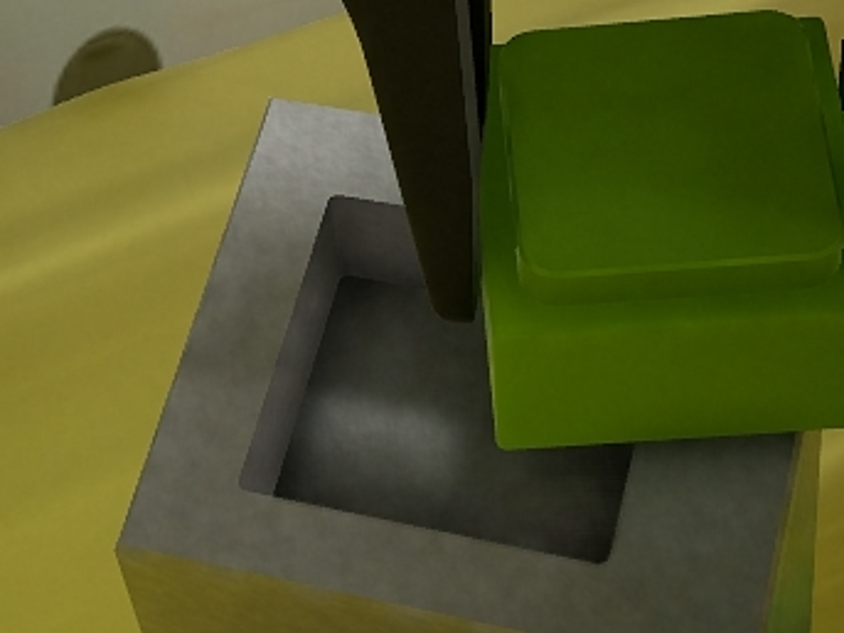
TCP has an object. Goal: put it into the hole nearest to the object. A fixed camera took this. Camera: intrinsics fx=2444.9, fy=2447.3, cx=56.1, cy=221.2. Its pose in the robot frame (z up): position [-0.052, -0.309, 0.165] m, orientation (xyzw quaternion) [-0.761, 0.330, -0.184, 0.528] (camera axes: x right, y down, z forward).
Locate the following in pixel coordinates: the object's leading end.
(656, 291)
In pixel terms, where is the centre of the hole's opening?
(460, 368)
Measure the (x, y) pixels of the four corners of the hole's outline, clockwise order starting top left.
(330, 193), (678, 251), (607, 566), (235, 488)
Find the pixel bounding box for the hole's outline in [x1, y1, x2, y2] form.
[235, 193, 678, 566]
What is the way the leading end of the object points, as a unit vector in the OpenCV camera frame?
[0.17, 0.57, 0.80]
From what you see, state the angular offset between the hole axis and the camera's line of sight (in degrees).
32°
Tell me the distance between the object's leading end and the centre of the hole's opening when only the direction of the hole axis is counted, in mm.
0.8 mm
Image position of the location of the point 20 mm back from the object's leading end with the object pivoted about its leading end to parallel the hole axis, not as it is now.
(662, 164)
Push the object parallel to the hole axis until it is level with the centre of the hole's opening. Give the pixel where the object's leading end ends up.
(656, 296)
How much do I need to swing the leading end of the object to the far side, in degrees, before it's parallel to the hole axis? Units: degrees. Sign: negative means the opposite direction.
0
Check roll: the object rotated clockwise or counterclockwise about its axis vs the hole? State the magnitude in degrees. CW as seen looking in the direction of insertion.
counterclockwise, 17°
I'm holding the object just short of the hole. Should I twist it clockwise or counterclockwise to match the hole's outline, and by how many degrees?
Clockwise, 17 degrees.
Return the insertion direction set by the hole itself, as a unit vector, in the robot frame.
[0.45, 0.30, -0.84]
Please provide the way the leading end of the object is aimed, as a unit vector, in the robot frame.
[0.45, 0.30, -0.84]
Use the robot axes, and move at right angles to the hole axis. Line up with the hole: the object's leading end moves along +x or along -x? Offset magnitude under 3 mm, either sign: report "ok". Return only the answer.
-x
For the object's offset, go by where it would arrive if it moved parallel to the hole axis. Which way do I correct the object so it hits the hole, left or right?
left
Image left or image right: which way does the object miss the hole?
Image right
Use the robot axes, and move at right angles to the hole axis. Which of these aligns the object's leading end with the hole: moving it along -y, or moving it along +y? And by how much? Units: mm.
+y, 10.7 mm
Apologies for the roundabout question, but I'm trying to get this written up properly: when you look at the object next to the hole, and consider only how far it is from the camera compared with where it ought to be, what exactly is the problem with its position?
It's too far from the camera
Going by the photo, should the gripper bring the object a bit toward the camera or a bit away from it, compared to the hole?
A bit toward the camera, 7.9 mm.
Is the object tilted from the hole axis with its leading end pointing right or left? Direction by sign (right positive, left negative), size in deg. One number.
0
